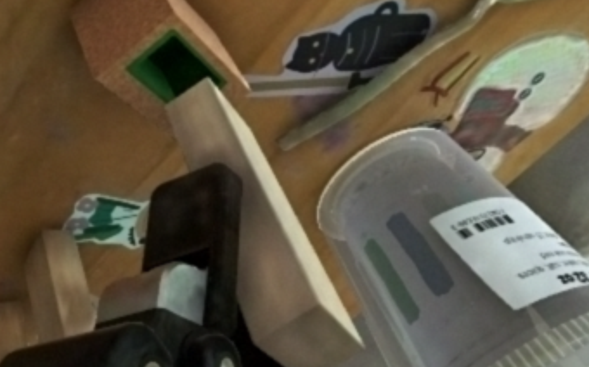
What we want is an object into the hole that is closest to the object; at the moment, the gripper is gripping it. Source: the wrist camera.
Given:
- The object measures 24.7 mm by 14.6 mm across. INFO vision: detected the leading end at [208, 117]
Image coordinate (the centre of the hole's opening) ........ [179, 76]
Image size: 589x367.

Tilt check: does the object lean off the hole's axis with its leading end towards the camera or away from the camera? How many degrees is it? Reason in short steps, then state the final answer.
If it were straight, the object would be seen about 46° from end-on
It's seen about 40° from end-on
Its back end leans 46 - 40 = 6° towards the camera, so its leading end points away from the camera
Answer: 6 degrees away
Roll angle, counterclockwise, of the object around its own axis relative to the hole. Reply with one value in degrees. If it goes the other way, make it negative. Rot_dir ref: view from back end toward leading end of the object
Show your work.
Across its leading end, its midline runs from [187, 131] to [229, 103]
Matched to the hole, that would run from [188, 133] to [228, 101]
So it's rolled about 5° clockwise
Answer: -5
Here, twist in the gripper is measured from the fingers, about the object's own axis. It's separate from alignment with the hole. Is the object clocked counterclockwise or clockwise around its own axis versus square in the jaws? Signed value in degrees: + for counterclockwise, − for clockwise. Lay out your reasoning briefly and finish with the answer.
Across its leading end, its midline runs from [187, 131] to [229, 103]
Square in the fingers, that would run from [188, 133] to [228, 101]
So it's rolled about 6° clockwise
Answer: -6
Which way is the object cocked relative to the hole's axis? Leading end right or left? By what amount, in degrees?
3 degrees right
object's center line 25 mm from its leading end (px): [235, 175]
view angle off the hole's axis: 41 degrees
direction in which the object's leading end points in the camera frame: [-0.30, -0.62, 0.73]
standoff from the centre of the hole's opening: 21.0 mm
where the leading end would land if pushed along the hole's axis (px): [184, 73]
